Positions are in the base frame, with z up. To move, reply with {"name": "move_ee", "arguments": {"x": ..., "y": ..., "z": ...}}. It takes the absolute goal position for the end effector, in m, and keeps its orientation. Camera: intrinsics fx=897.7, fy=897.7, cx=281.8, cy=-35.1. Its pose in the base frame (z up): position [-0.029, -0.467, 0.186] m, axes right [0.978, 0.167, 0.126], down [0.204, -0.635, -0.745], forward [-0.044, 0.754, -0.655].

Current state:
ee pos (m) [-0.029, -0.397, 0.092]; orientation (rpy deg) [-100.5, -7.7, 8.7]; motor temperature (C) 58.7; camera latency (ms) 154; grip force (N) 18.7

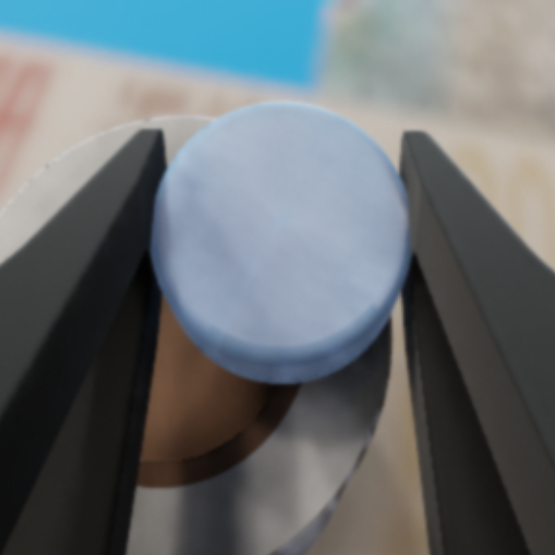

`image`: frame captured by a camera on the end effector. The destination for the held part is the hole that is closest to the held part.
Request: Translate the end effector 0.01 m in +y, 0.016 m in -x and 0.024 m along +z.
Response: {"name": "move_ee", "arguments": {"x": -0.045, "y": -0.387, "z": 0.116}}
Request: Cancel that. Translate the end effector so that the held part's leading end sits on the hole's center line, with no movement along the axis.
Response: {"name": "move_ee", "arguments": {"x": -0.042, "y": -0.406, "z": 0.087}}
